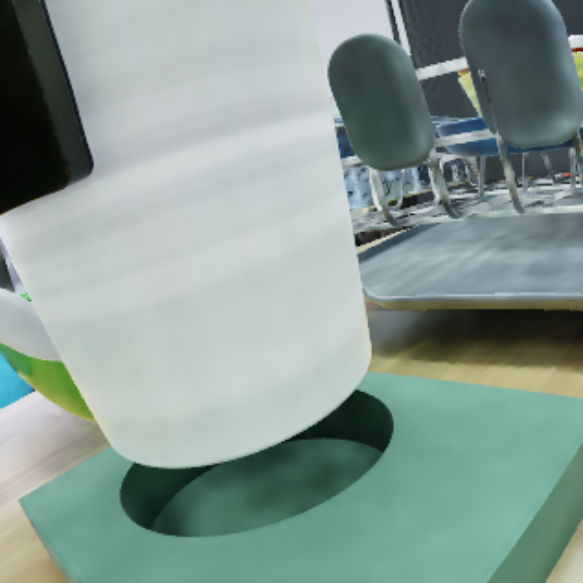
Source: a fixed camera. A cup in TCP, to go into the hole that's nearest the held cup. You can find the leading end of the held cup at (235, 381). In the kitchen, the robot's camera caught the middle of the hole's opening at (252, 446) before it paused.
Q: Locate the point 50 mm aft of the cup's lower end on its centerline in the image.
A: (164, 171)
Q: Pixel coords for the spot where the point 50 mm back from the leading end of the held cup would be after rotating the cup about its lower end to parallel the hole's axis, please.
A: (174, 170)
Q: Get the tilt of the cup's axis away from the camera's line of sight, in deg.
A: 64.6 degrees
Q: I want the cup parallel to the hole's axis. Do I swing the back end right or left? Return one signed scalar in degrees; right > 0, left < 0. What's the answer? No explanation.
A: 2.4
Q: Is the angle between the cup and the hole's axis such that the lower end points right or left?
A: right
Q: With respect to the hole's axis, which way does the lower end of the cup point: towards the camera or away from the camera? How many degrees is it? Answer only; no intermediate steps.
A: away, 7.5 degrees
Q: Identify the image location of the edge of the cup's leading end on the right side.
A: (363, 337)
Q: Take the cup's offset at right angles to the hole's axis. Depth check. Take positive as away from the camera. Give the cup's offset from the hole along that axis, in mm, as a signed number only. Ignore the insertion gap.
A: +3
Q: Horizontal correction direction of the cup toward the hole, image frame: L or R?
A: L
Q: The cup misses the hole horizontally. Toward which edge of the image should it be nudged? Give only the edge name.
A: left
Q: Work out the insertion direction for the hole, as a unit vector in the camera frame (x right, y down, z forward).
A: [0.23, 0.89, 0.39]
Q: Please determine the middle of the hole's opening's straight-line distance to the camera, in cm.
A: 12.2 cm
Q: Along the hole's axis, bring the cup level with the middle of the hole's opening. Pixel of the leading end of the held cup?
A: (254, 440)
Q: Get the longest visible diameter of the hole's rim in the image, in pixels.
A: 285 px
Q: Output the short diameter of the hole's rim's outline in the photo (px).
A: 129 px
